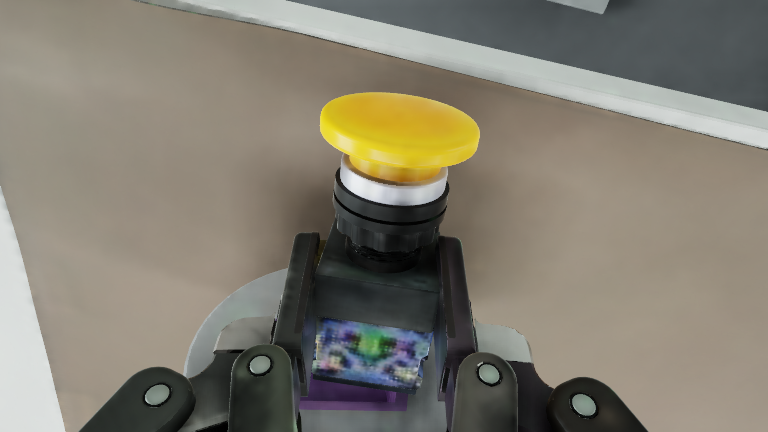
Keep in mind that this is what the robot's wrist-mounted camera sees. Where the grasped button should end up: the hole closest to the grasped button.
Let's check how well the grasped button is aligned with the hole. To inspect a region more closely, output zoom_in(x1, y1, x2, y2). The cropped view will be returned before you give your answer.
zoom_in(110, 2, 540, 432)
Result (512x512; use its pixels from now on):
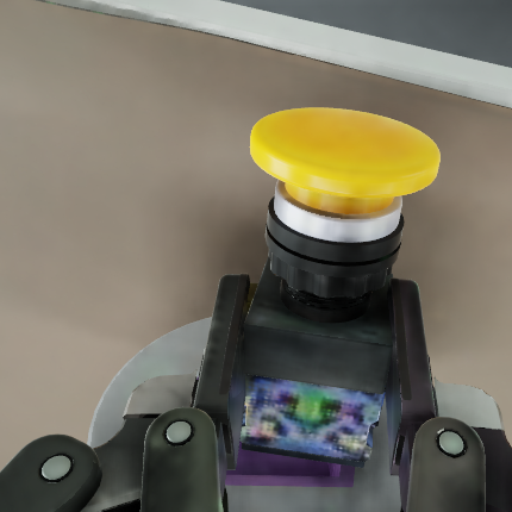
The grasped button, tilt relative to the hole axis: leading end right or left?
Right
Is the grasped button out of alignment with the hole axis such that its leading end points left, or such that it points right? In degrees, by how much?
2° right
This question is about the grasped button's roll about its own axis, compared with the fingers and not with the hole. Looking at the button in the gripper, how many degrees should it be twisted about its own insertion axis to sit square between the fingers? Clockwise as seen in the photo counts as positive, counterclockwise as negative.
-4°
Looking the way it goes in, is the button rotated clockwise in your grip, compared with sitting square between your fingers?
Yes
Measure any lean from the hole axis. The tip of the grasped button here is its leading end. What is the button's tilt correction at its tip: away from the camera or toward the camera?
The tip needs 5° away from the camera.
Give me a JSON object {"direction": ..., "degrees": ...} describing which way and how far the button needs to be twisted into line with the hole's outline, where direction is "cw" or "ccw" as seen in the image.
{"direction": "ccw", "degrees": 10}
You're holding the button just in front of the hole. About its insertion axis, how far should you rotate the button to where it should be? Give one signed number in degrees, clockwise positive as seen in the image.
-10°
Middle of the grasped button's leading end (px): (308, 417)
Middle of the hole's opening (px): (271, 424)
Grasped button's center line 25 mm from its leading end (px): (319, 342)
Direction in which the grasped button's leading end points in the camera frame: [-0.11, 0.86, 0.50]
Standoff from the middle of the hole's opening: 7 mm
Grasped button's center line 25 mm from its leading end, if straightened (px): (322, 349)
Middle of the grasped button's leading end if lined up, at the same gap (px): (273, 408)
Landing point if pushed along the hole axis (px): (305, 433)
